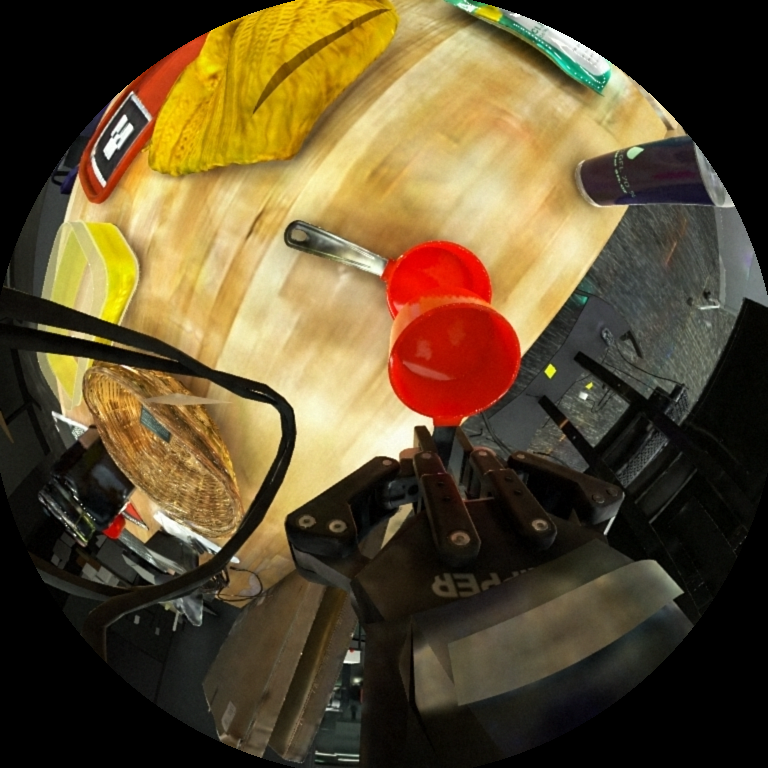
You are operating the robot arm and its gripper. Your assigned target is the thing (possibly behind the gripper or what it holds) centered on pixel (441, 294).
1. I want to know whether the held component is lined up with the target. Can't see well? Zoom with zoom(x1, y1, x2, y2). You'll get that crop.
zoom(320, 160, 610, 450)
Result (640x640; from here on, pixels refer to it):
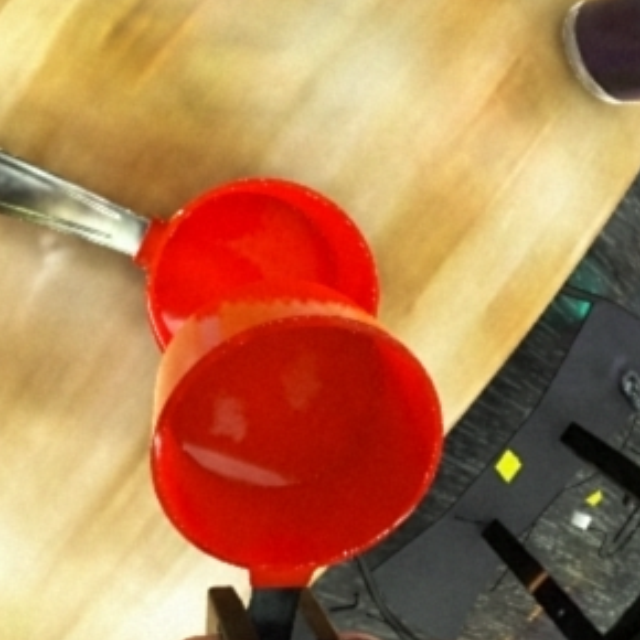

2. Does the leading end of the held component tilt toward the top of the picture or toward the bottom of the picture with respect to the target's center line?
up

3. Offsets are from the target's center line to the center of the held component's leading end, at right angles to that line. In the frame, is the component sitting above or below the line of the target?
Below

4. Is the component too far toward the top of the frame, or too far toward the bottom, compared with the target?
Too far toward the bottom
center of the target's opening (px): (267, 297)
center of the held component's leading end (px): (275, 392)
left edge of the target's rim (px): (152, 294)
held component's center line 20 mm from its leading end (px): (292, 431)
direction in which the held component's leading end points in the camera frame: [0.00, -0.58, 0.82]
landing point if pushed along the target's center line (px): (249, 356)
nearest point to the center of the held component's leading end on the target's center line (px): (299, 319)
